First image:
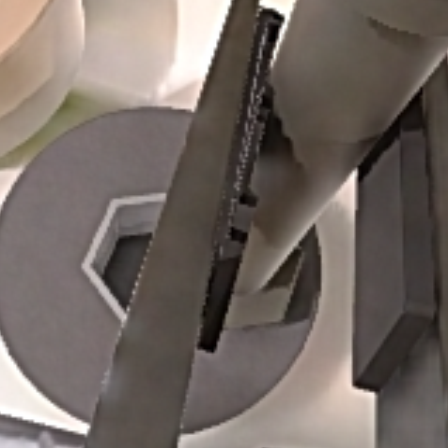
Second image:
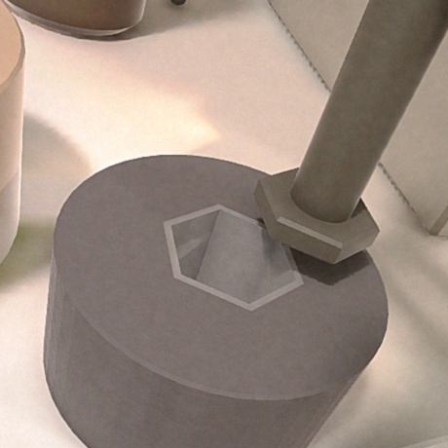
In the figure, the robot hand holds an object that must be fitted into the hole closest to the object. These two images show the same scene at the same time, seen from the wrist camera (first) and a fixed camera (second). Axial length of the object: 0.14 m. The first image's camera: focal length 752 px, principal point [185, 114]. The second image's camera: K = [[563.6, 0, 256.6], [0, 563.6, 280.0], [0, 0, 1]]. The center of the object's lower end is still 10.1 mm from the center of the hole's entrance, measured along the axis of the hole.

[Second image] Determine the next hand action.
Move the object 16 mm left and 12 mm towards the camera. Then slide it straight in.

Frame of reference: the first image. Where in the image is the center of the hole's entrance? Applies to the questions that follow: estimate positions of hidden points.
[157, 257]

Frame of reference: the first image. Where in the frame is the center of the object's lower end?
[234, 267]

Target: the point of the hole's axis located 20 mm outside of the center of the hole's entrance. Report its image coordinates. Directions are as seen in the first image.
[160, 238]

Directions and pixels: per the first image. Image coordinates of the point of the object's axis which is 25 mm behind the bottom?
[250, 241]

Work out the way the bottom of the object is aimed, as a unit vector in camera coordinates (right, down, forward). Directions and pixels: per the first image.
[-0.08, 0.42, 0.91]

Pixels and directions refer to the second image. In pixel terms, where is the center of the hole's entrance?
[233, 252]

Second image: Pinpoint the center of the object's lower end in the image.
[311, 222]

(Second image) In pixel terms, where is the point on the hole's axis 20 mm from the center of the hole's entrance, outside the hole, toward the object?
[256, 191]

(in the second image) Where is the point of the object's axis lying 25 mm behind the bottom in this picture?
[349, 141]

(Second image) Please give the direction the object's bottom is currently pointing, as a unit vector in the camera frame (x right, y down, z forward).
[-0.31, 0.70, 0.64]

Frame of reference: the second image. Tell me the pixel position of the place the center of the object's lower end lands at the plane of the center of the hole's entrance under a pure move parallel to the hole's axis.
[297, 250]

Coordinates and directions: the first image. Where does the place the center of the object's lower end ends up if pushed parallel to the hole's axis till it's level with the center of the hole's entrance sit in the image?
[229, 275]
